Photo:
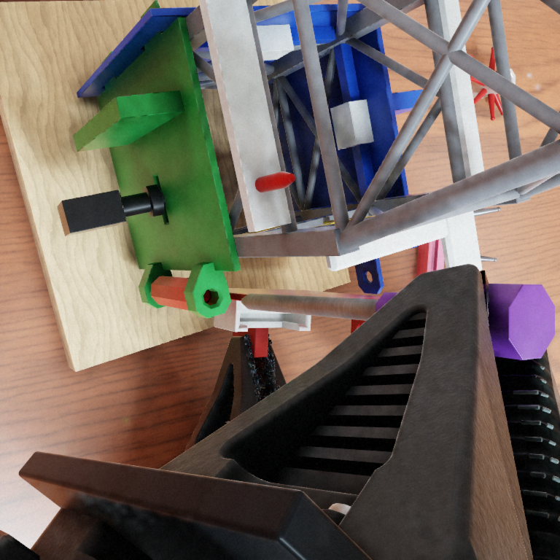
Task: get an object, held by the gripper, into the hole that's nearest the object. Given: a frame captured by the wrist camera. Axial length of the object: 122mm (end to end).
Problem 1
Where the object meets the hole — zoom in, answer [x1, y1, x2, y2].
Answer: [170, 250, 270, 350]
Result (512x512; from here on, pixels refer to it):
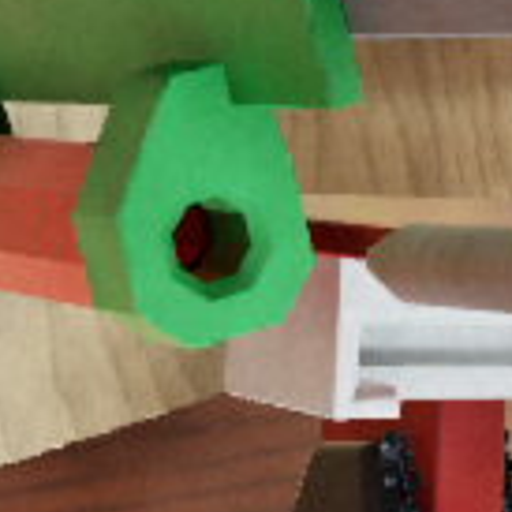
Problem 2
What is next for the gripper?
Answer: Shift the object 1.6 mm closer to the camera. Then guide it straight in.
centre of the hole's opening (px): (218, 240)
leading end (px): (377, 260)
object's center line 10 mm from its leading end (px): (444, 265)
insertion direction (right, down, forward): [-0.51, -0.03, 0.86]
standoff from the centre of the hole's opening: 24.7 mm
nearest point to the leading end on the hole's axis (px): (358, 257)
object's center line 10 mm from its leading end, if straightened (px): (442, 268)
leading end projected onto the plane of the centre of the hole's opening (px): (235, 242)
